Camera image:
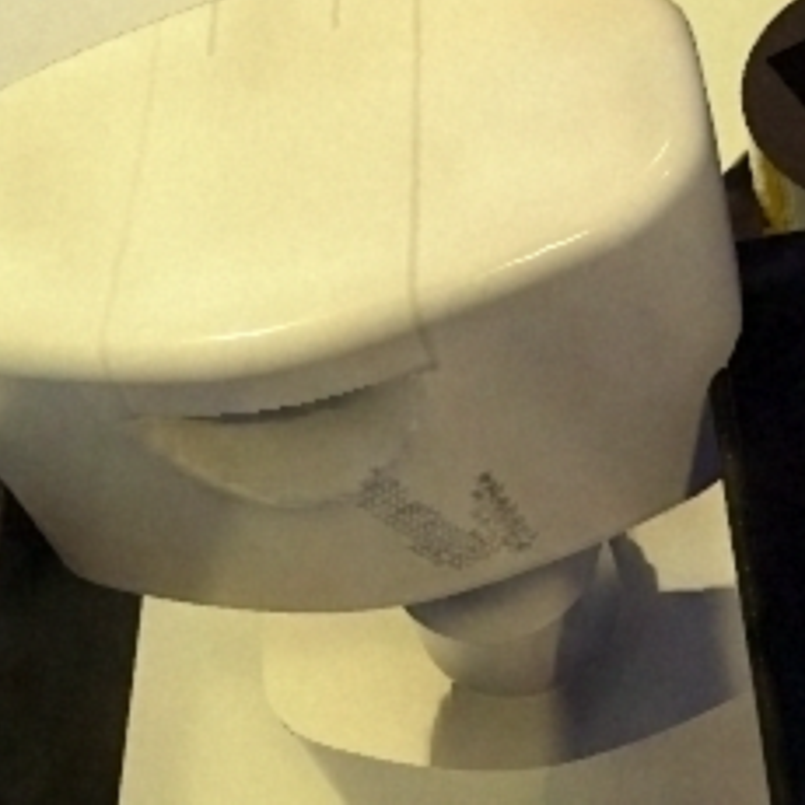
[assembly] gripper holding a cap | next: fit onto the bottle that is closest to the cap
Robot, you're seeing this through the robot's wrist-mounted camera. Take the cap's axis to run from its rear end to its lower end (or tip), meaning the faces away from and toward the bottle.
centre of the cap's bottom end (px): [386, 401]
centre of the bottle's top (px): [490, 539]
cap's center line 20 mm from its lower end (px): [288, 182]
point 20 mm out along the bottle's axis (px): [432, 404]
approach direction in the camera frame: [0.26, 0.64, 0.72]
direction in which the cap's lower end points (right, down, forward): [0.28, 0.70, 0.66]
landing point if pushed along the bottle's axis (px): [504, 652]
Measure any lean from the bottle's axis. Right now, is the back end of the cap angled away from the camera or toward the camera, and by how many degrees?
Away from the camera, 4.4 degrees
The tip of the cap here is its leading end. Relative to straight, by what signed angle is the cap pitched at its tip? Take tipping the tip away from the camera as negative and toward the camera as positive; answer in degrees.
+4.4°
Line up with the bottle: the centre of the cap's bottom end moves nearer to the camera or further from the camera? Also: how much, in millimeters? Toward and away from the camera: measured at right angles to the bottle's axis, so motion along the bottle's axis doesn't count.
further, 10 mm
